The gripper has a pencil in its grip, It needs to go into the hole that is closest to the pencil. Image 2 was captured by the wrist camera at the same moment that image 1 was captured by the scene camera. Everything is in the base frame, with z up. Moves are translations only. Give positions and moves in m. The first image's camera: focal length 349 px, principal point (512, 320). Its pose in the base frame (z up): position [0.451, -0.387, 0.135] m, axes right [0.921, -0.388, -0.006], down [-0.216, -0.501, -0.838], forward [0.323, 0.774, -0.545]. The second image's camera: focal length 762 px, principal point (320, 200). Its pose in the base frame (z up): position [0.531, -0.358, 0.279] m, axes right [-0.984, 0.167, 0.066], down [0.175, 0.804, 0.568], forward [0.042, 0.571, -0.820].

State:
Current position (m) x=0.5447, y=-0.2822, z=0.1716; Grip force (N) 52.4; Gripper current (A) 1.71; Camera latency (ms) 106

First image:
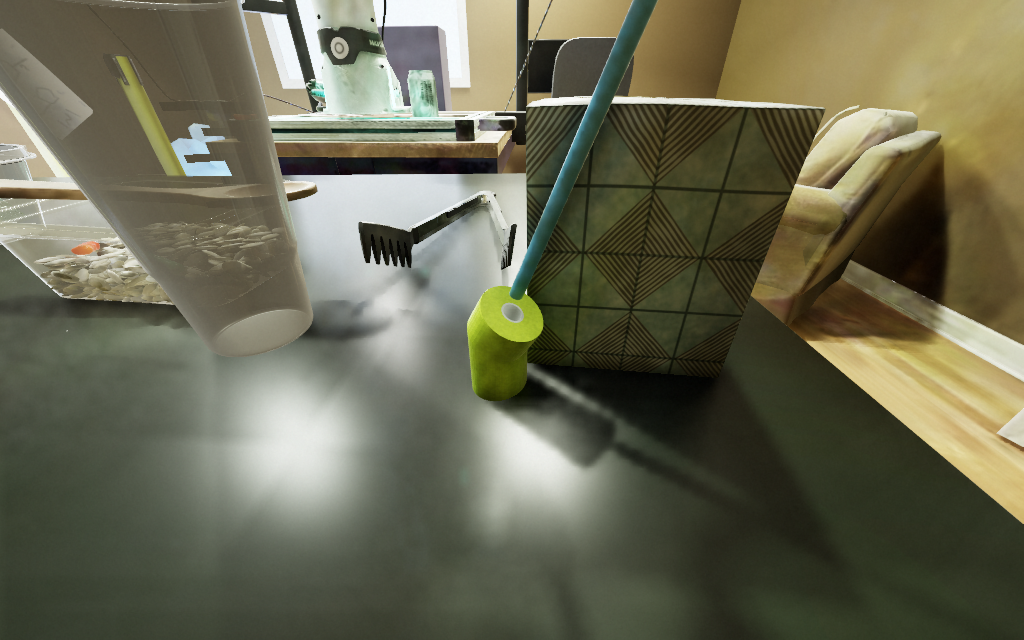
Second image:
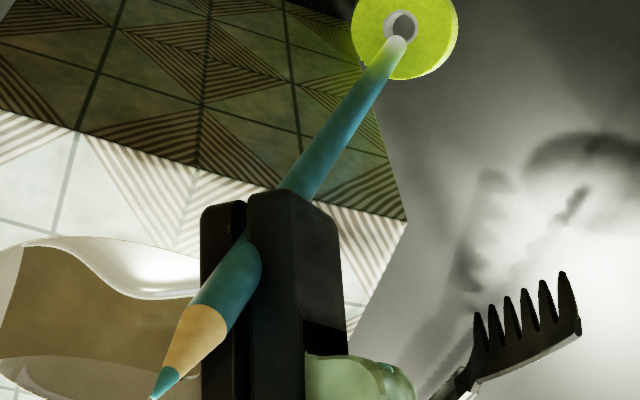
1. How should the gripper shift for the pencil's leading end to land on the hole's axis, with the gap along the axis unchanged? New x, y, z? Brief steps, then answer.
Now at x=0.5447, y=-0.2822, z=0.1716
Move by x=-0.0011, y=-0.0049, z=-0.0021
x: 0.5447 - 0.0011 = 0.5436
y: -0.2822 - 0.0049 = -0.2871
z: 0.1716 - 0.0021 = 0.1695
Answer: x=0.5436, y=-0.2871, z=0.1695
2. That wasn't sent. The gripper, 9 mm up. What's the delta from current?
x=0.0000, y=0.0000, z=0.0090
